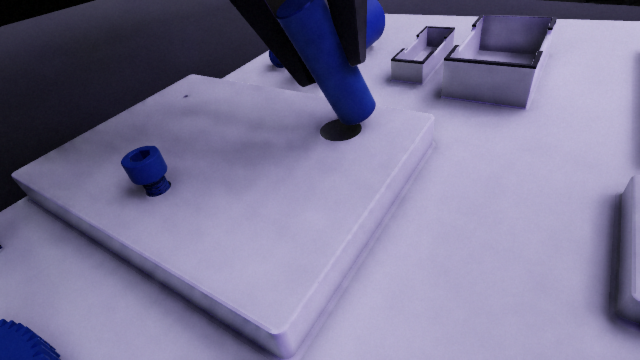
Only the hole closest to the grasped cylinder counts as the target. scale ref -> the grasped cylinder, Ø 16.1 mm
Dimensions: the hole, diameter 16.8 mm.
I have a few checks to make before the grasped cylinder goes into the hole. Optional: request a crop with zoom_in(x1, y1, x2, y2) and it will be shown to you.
zoom_in(210, 0, 440, 230)
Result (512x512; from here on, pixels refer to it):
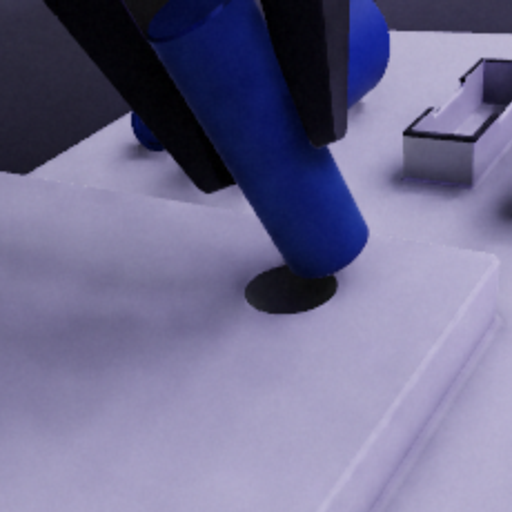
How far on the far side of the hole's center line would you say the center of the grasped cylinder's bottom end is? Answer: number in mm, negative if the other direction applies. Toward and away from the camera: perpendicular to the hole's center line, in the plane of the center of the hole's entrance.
+6.2
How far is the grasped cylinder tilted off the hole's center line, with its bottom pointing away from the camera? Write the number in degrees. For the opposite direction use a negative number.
+9
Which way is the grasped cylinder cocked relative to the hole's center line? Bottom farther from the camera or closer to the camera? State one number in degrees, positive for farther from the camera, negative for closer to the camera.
+9
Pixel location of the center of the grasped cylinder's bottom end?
(328,248)
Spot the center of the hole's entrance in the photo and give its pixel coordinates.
(290,287)
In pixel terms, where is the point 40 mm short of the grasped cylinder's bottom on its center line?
(223,59)
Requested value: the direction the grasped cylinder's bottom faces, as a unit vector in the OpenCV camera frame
[0.47, 0.59, 0.66]
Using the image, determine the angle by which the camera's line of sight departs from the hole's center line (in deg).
58 degrees
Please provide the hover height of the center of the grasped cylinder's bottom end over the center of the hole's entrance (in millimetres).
3.7 mm
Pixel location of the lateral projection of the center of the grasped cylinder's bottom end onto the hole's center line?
(288,270)
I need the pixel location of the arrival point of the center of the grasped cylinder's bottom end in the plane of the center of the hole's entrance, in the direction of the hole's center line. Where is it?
(330,265)
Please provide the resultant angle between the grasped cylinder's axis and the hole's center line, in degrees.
22 degrees
